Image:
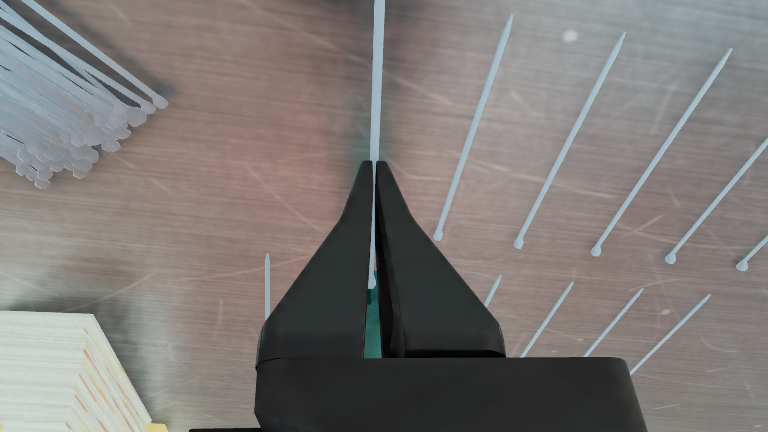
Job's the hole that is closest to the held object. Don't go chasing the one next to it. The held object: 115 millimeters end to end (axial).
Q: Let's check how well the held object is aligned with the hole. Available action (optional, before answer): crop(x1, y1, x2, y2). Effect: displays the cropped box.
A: crop(310, 240, 420, 350)
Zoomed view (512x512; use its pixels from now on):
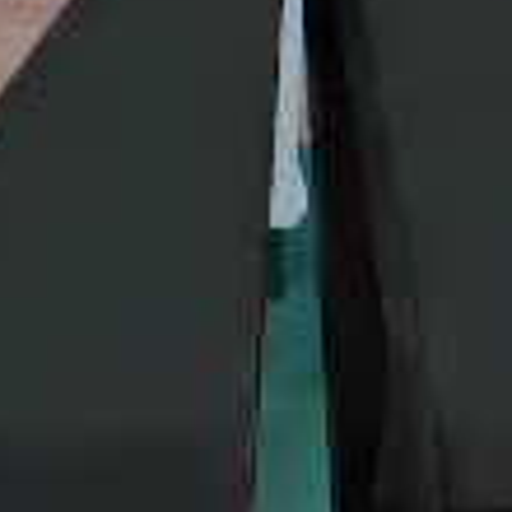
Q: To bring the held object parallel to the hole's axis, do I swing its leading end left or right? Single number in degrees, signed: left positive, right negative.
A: 0
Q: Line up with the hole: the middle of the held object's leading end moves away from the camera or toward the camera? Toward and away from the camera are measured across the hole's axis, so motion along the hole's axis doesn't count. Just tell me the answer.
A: Toward
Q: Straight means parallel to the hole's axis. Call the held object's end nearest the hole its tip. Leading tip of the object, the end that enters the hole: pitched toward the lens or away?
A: Toward the lens
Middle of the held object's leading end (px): (277, 218)
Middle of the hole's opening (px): (249, 255)
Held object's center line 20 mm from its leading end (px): (283, 47)
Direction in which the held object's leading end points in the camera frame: [-0.04, 0.76, 0.65]
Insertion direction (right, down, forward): [-0.04, 0.71, 0.71]
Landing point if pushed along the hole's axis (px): (277, 240)
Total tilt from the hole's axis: 4°
